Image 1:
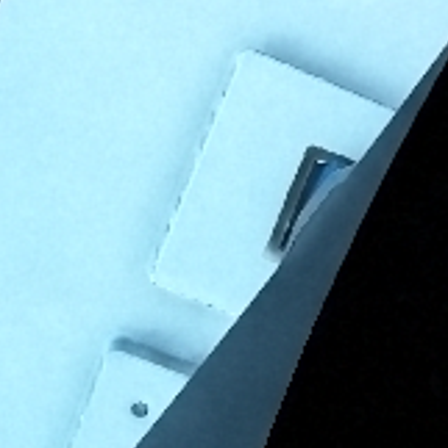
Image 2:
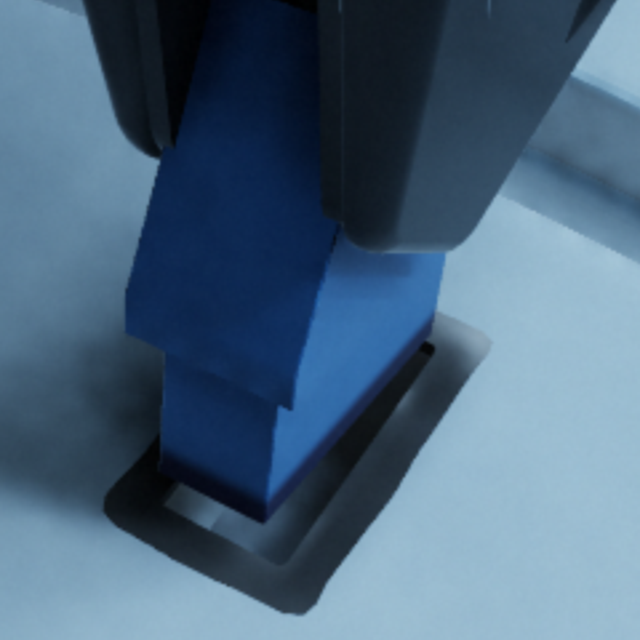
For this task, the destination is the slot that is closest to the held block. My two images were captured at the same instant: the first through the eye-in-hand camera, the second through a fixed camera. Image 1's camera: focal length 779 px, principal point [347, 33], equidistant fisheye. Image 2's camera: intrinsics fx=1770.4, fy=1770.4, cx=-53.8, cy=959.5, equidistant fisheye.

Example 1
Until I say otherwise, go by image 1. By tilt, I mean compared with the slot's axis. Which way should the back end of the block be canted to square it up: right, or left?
It should be canted left.

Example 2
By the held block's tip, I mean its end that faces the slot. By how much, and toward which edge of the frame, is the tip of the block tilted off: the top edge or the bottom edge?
3.9° toward the top edge

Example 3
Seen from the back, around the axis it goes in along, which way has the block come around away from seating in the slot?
Clockwise

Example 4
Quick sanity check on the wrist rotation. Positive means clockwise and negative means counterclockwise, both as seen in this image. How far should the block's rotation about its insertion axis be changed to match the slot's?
-3.4°
